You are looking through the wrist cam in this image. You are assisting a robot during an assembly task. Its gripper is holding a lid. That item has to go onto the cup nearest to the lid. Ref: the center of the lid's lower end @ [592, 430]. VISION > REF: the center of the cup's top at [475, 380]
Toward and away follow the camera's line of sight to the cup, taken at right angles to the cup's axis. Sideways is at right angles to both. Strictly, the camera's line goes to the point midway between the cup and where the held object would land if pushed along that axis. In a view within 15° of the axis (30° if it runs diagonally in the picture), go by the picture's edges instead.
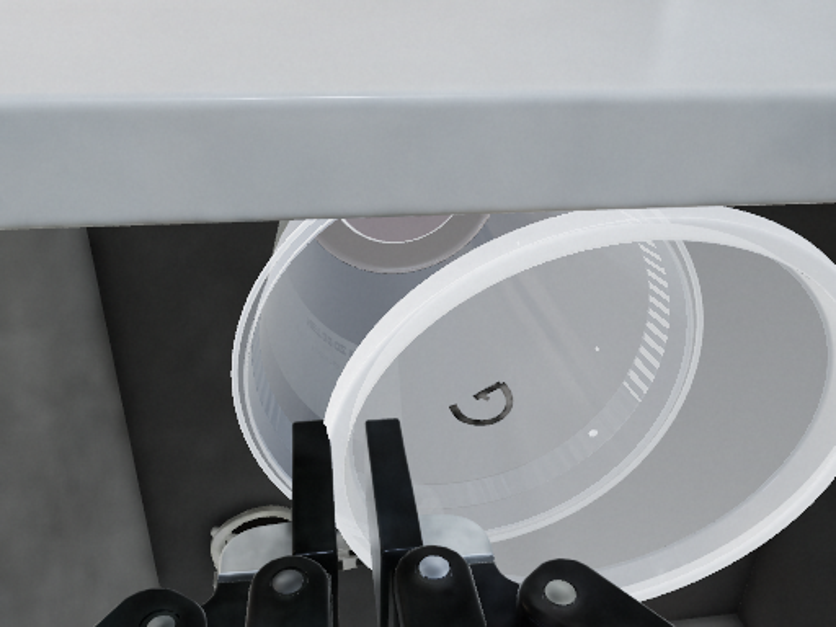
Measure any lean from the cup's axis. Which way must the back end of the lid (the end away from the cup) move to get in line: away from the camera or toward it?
Toward it
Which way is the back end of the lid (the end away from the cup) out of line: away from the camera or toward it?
Away from the camera
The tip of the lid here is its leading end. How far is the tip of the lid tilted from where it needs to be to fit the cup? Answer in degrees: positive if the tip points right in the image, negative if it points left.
+3°
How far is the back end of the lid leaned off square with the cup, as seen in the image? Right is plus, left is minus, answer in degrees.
-3°
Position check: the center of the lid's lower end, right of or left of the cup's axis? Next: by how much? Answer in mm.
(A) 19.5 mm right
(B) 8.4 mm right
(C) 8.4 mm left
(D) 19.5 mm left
A
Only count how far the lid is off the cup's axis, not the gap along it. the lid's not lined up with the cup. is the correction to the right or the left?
to the left
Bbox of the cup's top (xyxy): [230, 148, 702, 550]
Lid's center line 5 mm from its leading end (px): [599, 447]
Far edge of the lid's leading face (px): [644, 559]
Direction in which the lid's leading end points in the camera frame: [-0.13, -0.59, 0.80]
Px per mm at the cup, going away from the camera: 3.3
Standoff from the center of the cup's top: 24.3 mm
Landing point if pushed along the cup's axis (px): [558, 368]
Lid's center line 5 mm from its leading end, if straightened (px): [600, 445]
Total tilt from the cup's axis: 6°
